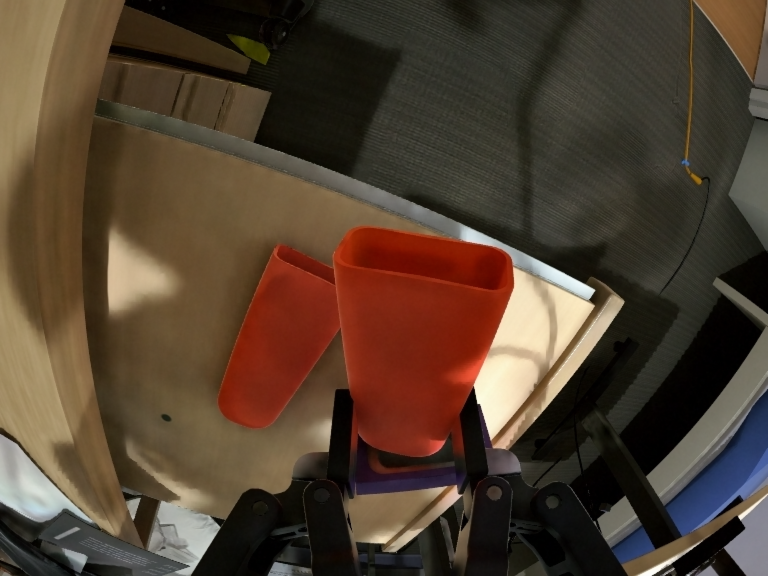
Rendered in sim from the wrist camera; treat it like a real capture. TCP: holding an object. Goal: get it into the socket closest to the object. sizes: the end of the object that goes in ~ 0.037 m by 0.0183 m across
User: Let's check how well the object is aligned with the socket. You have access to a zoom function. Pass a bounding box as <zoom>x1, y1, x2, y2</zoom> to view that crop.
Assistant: <zoom>210, 206, 580, 576</zoom>
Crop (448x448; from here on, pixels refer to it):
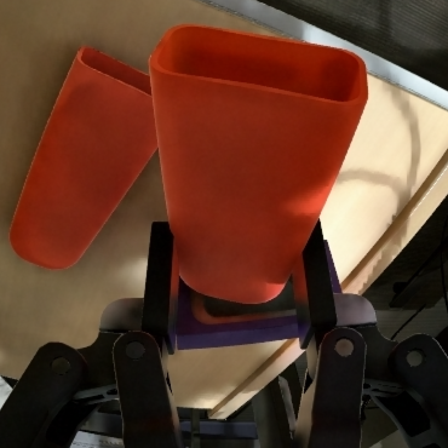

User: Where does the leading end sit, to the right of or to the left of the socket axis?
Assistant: Left

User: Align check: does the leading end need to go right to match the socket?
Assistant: Yes

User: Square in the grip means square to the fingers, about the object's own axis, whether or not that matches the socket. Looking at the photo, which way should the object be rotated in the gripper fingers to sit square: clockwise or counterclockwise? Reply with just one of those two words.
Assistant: counterclockwise

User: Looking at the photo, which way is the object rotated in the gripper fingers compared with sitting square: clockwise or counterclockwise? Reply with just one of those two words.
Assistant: clockwise

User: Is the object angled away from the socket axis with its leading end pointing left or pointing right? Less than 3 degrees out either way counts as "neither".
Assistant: neither

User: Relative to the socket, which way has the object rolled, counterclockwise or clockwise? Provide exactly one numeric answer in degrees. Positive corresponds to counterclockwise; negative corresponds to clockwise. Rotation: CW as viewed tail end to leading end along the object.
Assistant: -19

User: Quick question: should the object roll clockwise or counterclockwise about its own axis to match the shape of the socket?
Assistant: Counterclockwise

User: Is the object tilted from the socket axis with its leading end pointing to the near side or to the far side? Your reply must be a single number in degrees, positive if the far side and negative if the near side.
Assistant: -1

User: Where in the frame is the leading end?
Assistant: (229, 283)

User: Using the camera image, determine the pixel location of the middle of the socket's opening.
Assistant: (253, 290)

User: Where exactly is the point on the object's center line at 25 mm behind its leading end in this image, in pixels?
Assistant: (234, 252)

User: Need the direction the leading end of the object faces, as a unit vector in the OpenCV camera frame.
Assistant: [-0.03, 0.76, 0.65]

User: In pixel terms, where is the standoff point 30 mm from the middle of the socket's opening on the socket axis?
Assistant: (263, 253)

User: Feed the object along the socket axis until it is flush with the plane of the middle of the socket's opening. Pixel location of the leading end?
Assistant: (229, 286)

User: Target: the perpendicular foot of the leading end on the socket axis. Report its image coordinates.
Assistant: (253, 287)
